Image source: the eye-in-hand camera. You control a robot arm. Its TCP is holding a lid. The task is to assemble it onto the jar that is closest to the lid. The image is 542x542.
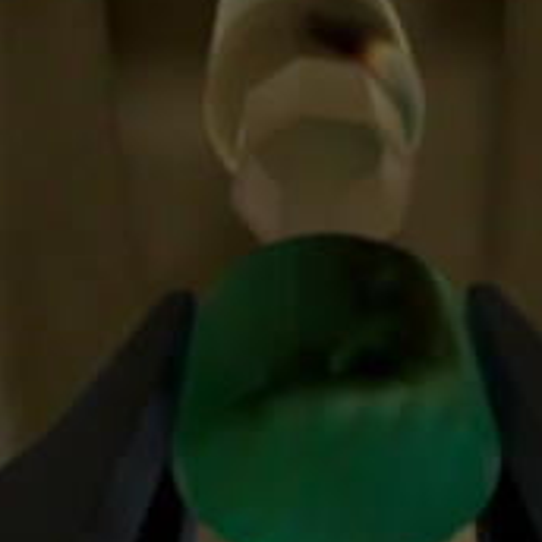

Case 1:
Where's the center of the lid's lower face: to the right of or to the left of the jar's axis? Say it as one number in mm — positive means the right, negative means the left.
-0.3
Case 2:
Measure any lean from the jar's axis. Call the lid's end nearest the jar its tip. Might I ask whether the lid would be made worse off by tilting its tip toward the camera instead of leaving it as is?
No
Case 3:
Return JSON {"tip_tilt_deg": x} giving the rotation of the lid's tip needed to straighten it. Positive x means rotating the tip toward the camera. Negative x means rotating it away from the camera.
{"tip_tilt_deg": 3}
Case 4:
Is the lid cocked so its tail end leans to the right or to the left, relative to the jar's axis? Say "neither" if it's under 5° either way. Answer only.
neither
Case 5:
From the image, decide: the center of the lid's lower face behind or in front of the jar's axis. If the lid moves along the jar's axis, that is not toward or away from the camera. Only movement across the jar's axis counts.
Behind
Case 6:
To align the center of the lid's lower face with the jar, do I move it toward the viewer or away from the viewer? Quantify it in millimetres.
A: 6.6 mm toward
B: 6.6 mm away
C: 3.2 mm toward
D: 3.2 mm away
C
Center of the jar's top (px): (322, 188)
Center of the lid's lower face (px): (330, 349)
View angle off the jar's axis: 29°
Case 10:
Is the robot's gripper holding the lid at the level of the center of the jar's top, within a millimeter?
No
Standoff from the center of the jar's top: 33.0 mm
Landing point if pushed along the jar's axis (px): (321, 208)
